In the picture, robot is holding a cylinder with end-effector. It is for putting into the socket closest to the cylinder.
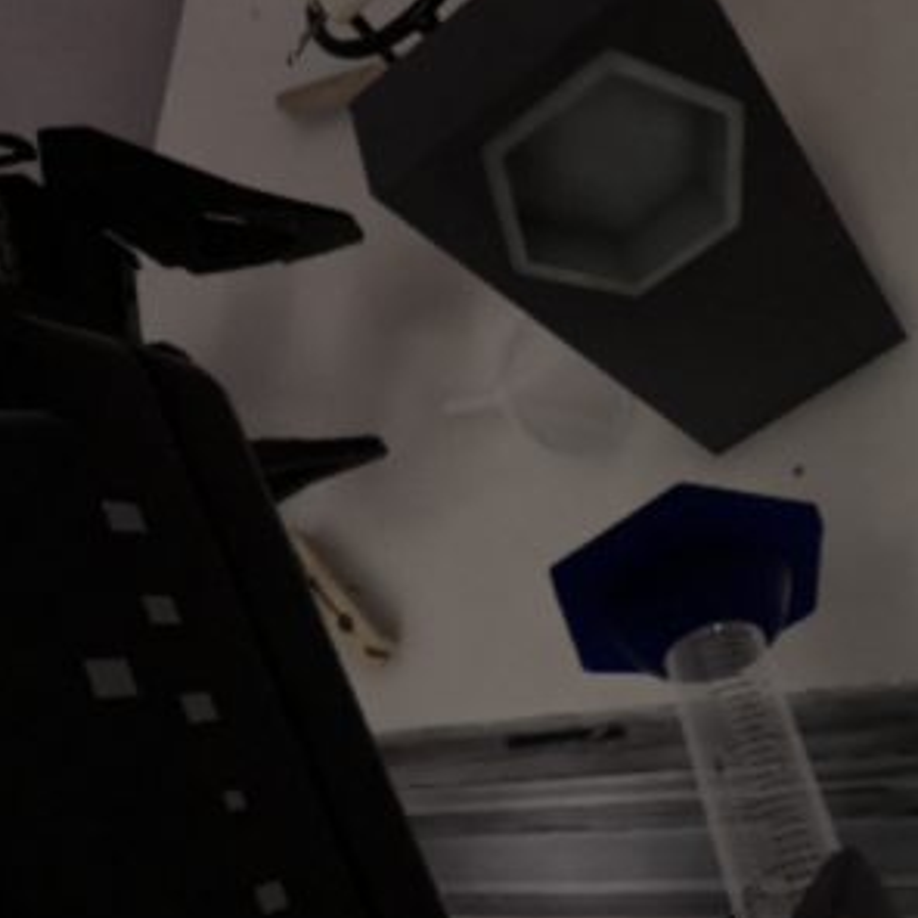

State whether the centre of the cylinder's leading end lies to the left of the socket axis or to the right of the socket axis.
Left

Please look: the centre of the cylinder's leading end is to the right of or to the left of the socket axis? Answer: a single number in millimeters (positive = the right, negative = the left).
-18.0

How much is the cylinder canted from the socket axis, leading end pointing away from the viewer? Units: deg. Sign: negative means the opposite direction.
11

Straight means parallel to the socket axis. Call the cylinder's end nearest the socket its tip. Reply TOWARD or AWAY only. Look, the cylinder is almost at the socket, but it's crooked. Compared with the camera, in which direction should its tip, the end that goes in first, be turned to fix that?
TOWARD

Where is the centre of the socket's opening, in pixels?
(624, 191)

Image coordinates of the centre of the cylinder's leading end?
(692, 580)

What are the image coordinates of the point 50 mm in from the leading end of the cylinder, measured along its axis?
(766, 812)

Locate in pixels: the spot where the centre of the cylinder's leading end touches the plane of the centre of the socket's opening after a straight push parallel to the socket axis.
(555, 211)

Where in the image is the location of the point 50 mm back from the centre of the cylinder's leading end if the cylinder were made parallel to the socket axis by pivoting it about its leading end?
(781, 820)
